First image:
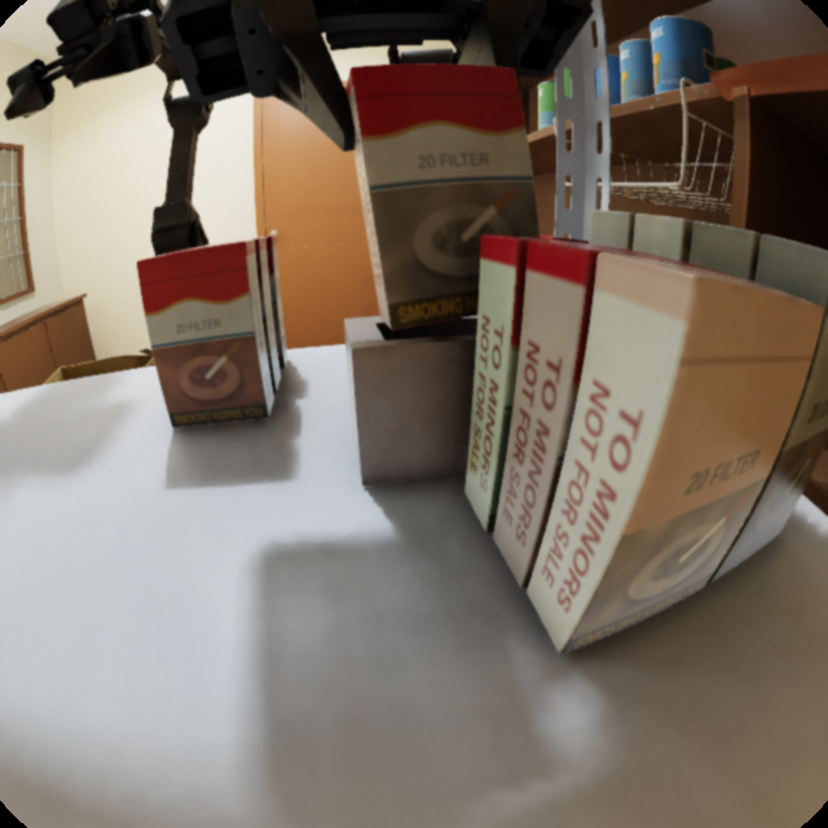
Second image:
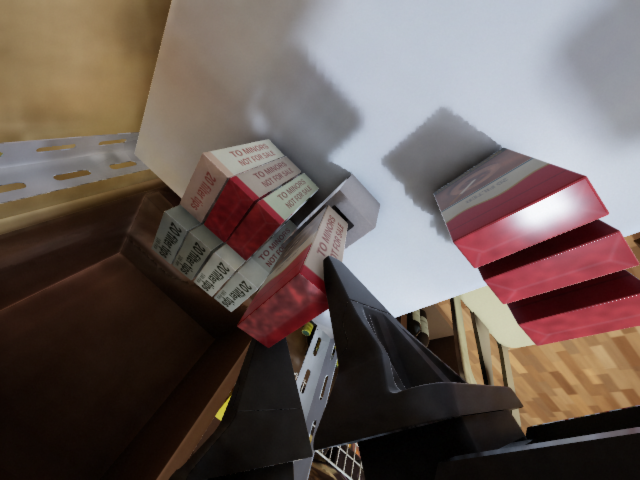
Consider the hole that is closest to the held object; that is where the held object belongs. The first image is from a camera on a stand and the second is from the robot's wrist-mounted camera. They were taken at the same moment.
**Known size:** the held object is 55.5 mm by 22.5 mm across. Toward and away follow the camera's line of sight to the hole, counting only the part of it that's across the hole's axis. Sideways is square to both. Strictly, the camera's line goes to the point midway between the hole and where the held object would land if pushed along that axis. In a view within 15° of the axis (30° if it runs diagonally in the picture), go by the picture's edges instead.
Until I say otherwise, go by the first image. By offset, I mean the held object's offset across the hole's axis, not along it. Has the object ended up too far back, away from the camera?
No
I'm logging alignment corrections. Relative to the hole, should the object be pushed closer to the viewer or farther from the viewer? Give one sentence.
It should be pushed farther from the viewer.
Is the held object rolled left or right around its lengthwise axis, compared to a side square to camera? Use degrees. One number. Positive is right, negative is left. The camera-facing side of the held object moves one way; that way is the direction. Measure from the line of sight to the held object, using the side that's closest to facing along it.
19
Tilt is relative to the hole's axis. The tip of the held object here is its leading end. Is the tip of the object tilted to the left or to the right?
The tip is tilted to the right.
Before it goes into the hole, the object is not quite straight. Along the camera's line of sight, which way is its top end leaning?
Away from the camera
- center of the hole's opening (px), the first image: (456, 326)
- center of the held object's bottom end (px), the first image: (462, 311)
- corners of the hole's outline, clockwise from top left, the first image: (375, 323), (510, 316), (538, 332), (384, 340)
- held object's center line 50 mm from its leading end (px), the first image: (444, 171)
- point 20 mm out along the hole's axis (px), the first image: (457, 272)
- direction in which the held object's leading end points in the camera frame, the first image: [0.14, 0.90, 0.42]
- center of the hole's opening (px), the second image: (321, 234)
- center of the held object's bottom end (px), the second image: (315, 235)
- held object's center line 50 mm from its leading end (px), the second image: (300, 270)
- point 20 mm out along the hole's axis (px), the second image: (314, 246)
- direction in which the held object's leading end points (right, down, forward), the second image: [0.17, -0.47, 0.86]
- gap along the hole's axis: 6.6 mm
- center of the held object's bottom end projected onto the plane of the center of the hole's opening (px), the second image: (318, 231)
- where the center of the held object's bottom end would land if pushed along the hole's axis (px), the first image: (461, 329)
